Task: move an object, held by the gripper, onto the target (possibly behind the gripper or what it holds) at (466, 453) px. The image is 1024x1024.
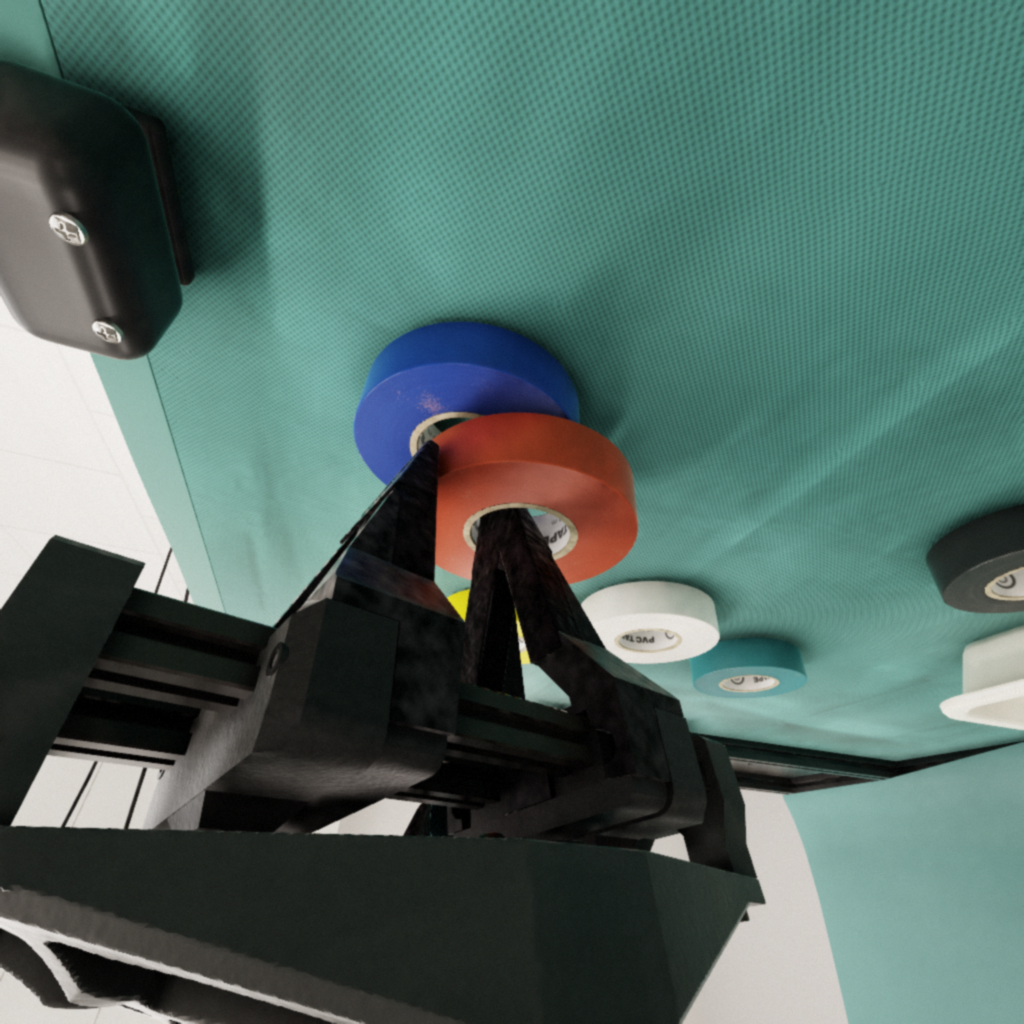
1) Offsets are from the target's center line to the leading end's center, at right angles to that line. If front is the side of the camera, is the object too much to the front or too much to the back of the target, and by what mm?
Too much to the back, 13.5 mm.
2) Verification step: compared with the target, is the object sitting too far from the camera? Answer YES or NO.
YES
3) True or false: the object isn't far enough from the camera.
False
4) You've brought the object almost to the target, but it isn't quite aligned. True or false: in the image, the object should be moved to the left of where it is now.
True
